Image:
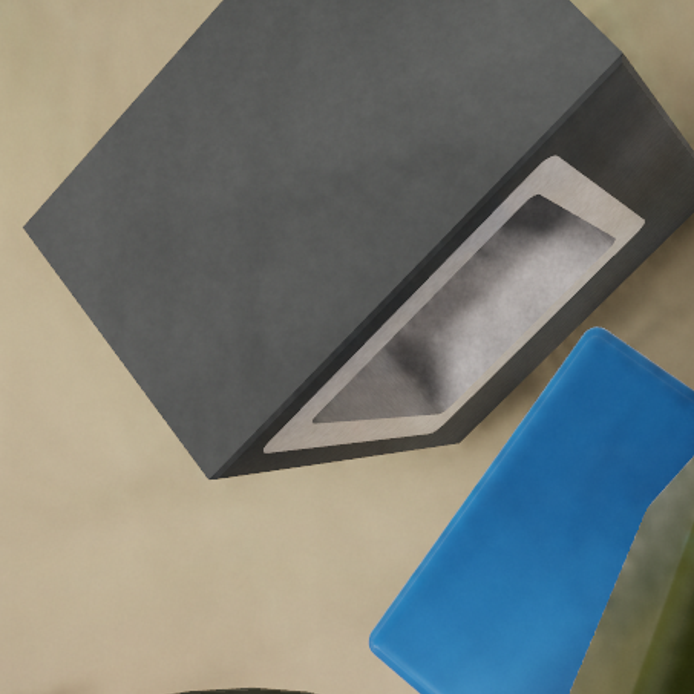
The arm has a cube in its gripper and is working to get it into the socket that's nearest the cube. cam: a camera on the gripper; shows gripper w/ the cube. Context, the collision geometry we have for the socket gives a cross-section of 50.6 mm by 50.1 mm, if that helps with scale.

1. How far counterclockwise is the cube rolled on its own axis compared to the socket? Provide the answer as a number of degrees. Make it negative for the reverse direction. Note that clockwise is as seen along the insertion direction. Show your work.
Across its leading end, its midline runs from x=424, y=616 to x=618, y=342
Matched to the socket, that would run from x=432, y=611 to x=614, y=340
So it's rolled about 8° clockwise
Answer: -8
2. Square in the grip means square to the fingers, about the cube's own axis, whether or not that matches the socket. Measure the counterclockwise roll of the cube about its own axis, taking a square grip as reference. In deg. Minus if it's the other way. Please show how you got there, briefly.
Across its leading end, its midline runs from x=424, y=616 to x=618, y=342
Square in the fingers, that would run from x=435, y=609 to x=611, y=340
So it's rolled about 11° clockwise
Answer: -11
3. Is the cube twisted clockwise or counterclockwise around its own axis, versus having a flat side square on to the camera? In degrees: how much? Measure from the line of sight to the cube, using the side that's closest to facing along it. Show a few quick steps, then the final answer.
Across its leading end, its midline runs from x=424, y=616 to x=618, y=342
Square to the camera, that would run from x=416, y=618 to x=620, y=346
So it's rolled about 9° counterclockwise
Answer: counterclockwise, 9 degrees
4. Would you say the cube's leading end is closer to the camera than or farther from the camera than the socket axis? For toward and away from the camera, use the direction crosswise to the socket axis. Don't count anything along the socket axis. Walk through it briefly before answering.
Leading end at x=521, y=478, socket at x=481, y=320
Gap along the axis ≈ 28.9 mm
Pushed straight in, it lands at x=401, y=335
Its miss has a component of 39.8 px closer to the camera
Scale that way ≈ 1.95 px/mm
Offset = 39.8 / 1.95 = 20.4 mm
Answer: closer
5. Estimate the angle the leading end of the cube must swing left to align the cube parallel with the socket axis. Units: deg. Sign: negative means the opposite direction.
-12
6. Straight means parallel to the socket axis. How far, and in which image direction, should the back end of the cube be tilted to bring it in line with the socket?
12° to the left
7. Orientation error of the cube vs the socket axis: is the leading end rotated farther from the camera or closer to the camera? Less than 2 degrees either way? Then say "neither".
neither
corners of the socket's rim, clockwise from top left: x=535, y=191, x=618, y=239, x=442, y=414, x=307, y=424
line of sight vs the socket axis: 72 degrees
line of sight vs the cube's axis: 79 degrees
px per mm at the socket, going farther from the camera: 1.7
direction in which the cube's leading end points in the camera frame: [-0.80, -0.56, 0.24]
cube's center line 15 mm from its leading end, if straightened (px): x=588, y=558
